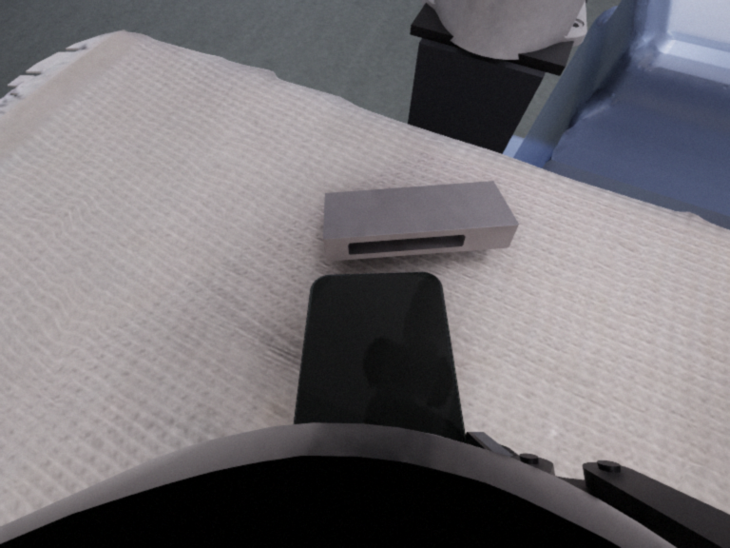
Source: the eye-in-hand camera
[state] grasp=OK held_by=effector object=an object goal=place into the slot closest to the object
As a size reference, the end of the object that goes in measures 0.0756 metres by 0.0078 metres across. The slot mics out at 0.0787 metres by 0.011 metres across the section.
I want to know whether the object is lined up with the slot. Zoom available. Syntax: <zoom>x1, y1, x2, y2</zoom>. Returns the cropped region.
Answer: <zoom>220, 150, 540, 470</zoom>
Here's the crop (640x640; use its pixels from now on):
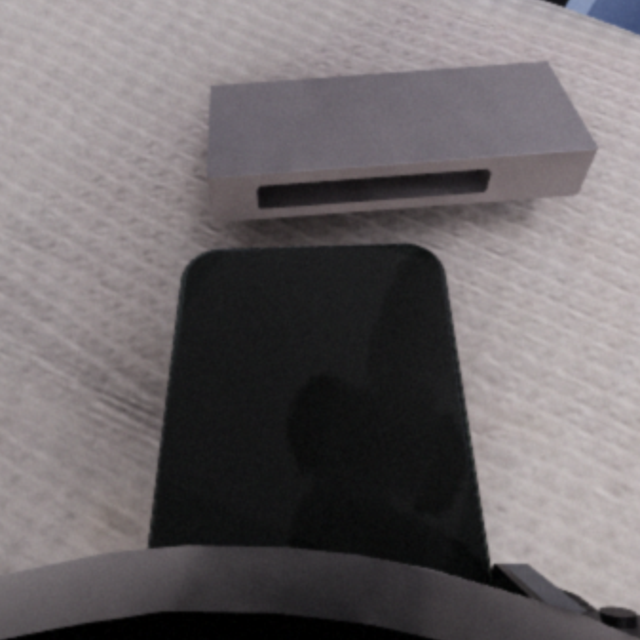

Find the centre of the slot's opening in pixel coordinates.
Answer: [373, 189]

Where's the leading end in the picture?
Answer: [311, 250]

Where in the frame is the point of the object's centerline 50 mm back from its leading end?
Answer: [313, 416]

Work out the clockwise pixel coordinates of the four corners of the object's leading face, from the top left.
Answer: [201, 246], [423, 240], [420, 253], [205, 259]

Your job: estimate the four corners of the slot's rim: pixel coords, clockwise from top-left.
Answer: [255, 186], [492, 168], [486, 192], [258, 209]

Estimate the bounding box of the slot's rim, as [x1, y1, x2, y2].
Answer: [255, 168, 492, 209]

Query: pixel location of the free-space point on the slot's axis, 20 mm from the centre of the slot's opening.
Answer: [382, 233]

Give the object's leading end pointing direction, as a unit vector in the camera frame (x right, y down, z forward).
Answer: [0.01, -0.84, 0.55]

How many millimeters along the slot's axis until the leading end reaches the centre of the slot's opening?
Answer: 30.5 mm

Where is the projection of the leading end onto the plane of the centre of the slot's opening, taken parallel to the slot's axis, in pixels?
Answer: [303, 179]

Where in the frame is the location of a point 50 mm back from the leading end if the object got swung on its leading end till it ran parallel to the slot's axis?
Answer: [328, 405]

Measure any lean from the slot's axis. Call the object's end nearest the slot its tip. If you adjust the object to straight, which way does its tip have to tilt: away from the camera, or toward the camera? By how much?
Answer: Away from the camera, 7 degrees

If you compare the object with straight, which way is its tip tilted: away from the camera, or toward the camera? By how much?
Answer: Toward the camera, 7 degrees

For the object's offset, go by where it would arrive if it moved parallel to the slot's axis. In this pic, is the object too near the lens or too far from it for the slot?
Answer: Too near

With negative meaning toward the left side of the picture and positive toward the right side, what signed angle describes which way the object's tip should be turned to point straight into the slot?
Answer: -5°

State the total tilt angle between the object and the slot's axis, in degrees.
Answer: 8°
